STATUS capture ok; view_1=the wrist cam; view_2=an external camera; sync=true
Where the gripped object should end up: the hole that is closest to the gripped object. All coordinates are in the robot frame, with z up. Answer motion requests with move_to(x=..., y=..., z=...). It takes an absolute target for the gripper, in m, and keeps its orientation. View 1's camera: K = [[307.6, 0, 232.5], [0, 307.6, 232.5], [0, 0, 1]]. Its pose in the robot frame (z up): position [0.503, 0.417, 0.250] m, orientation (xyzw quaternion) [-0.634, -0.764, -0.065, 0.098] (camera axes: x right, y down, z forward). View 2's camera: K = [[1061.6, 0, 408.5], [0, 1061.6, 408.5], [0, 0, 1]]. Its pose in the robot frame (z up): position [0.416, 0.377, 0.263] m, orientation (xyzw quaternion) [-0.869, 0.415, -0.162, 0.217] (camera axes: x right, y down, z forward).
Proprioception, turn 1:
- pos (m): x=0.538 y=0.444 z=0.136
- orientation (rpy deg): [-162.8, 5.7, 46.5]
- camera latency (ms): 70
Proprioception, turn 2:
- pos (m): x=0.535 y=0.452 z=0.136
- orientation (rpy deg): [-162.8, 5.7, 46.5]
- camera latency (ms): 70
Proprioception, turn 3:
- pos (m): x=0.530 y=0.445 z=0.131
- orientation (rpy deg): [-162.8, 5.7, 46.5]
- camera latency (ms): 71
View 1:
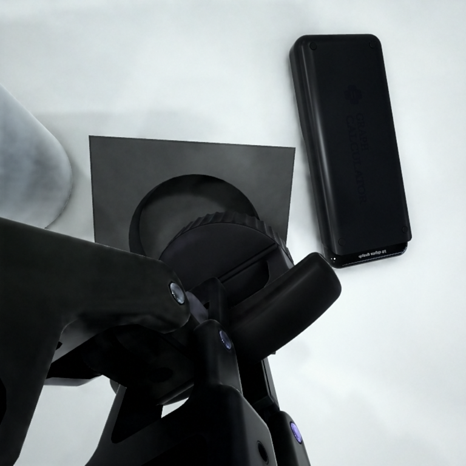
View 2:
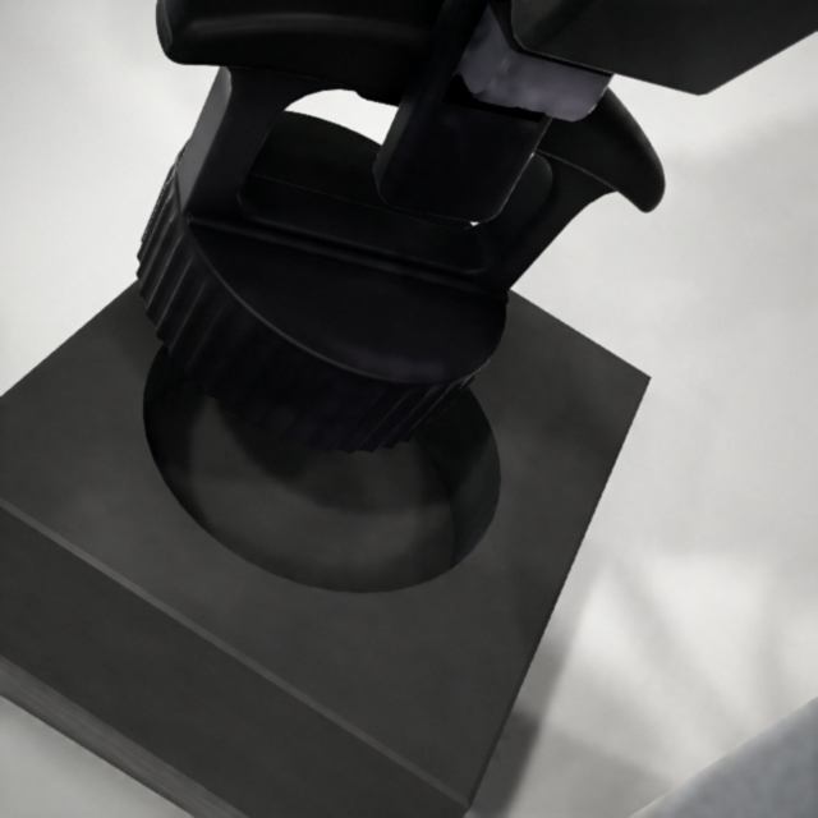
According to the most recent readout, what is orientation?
[-162.8, 5.7, 46.5]
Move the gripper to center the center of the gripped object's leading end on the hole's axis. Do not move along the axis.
move_to(x=0.519, y=0.425, z=0.132)
